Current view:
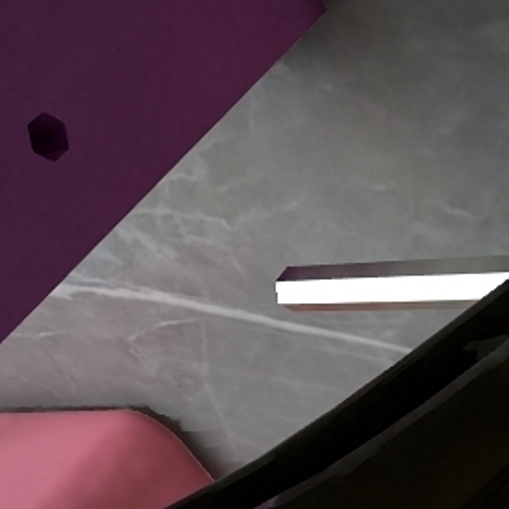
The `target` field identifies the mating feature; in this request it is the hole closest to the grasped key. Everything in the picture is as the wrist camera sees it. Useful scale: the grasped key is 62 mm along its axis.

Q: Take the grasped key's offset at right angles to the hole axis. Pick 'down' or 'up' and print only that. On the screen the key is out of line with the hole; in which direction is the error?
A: down
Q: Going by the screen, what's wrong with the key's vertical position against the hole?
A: It's low
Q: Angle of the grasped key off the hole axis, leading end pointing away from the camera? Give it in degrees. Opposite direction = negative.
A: 0
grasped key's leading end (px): [286, 289]
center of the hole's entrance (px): [48, 136]
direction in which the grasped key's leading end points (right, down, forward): [-0.75, 0.01, 0.66]
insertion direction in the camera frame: [-0.75, 0.03, 0.66]
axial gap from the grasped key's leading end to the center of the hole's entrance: 36.2 mm
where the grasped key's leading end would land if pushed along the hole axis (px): [74, 297]
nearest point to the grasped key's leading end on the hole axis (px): [259, 90]
